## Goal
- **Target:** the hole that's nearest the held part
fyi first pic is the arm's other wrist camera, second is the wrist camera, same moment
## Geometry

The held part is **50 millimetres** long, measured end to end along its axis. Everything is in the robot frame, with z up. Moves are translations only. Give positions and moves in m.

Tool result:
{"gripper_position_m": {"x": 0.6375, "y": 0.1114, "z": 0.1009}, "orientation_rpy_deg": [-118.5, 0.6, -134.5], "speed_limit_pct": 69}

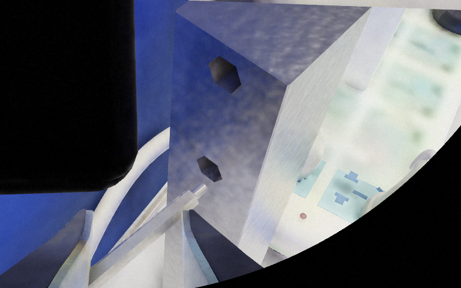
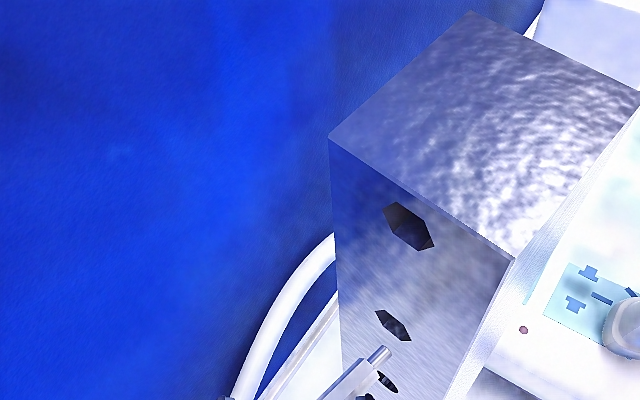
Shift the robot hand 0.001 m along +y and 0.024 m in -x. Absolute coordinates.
{"x": 0.6135, "y": 0.1124, "z": 0.1009}
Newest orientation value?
[-118.5, 0.6, -134.5]
